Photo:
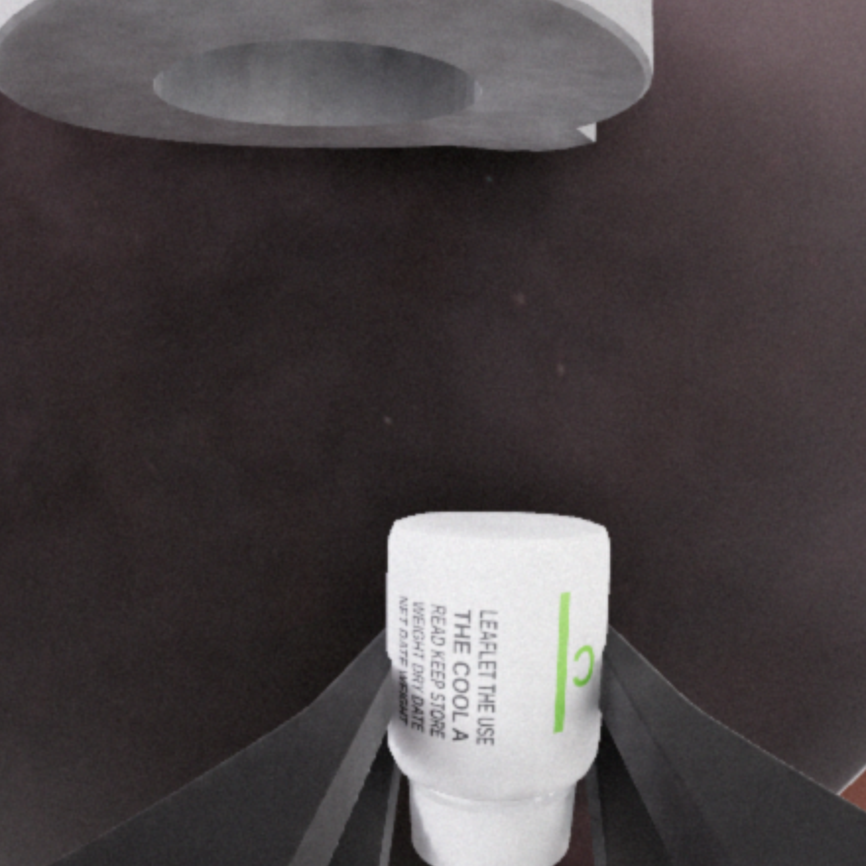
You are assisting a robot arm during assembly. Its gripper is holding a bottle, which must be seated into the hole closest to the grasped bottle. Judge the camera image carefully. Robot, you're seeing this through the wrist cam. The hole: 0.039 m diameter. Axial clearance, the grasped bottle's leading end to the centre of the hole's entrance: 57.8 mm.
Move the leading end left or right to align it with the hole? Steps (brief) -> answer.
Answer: Leading end at (499, 520), hole at (316, 92)
Gap along the axis ≈ 57.8 mm
Pushed straight in, it lands at (511, 122)
Its miss has a component of 196.1 px right
Scale that way ≈ 7.78 px/mm
Offset = 196.1 / 7.78 = 25.2 mm
Answer: left

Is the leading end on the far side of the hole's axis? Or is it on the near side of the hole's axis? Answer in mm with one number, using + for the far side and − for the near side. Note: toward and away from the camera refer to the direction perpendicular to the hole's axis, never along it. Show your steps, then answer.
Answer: Leading end at (499, 520), hole at (316, 92)
Gap along the axis ≈ 57.8 mm
Pushed straight in, it lands at (511, 122)
Its miss has a component of 25.3 px to the far side
Scale that way ≈ 1.81 px/mm
Offset = 25.3 / 1.81 = 14.0 mm
Answer: 14.0

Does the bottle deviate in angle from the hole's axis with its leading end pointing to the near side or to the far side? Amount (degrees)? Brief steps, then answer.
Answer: If it were straight, the bottle would be seen about 111° from end-on
It's seen about 96° from end-on
Its back end leans 111 - 96 = 15° to the near side, so its leading end points to the far side
Answer: 15 degrees to the far side
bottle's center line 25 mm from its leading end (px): (495, 678)
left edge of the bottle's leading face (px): (392, 517)
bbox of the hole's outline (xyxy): [153, 39, 480, 126]
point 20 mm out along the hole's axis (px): (310, 258)
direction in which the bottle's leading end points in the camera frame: [0.03, -0.99, 0.10]
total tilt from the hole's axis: 15 degrees
